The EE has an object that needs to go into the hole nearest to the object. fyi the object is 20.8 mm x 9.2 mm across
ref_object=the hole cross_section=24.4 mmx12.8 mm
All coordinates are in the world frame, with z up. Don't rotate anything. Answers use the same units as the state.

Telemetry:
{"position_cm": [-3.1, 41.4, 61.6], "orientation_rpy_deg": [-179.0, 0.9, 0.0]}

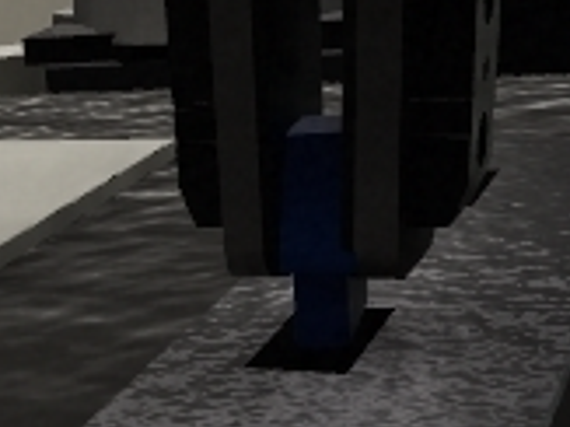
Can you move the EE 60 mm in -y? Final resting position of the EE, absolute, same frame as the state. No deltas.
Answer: [-3.1, 35.4, 61.6]
